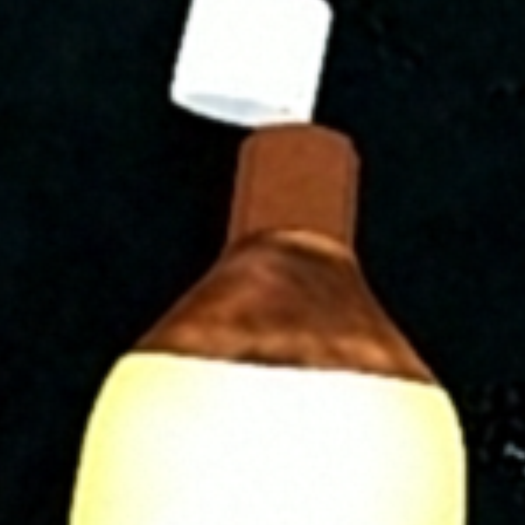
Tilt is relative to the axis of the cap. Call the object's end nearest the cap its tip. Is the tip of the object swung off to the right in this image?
No.
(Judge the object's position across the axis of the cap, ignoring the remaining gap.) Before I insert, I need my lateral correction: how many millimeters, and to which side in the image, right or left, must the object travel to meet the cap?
13.8 mm, left
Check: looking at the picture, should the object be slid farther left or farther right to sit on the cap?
Farther left
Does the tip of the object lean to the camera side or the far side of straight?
It leans to the far side, by 20°.
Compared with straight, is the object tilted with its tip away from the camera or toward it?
It's tilted with its tip away from the camera.
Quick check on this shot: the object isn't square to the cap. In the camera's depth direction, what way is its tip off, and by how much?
Away from the camera, 20°
